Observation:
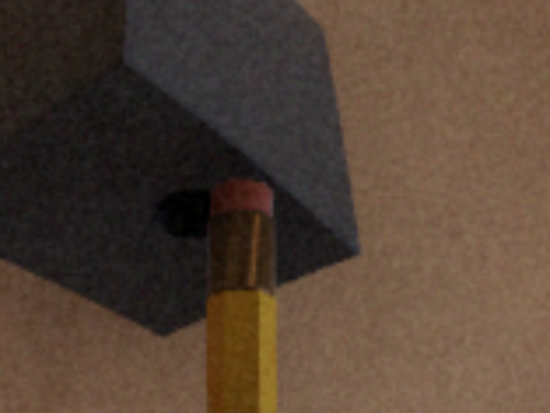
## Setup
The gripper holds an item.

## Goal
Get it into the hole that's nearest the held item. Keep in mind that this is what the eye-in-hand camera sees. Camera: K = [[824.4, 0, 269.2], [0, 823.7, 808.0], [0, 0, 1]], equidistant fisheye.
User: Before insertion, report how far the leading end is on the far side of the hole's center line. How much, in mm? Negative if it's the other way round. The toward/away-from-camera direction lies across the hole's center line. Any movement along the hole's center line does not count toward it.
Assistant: -9.3
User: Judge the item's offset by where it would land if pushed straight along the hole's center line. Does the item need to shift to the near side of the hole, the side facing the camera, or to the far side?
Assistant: far
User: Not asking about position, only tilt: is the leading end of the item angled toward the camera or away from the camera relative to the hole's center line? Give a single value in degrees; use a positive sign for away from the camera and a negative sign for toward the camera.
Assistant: -20
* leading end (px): (240, 189)
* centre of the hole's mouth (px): (195, 214)
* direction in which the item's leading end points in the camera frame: [-0.01, -0.93, -0.37]
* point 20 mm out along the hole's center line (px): (201, 339)
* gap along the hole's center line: 4.2 mm
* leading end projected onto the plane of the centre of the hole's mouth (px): (239, 164)
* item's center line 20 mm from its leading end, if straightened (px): (250, 324)
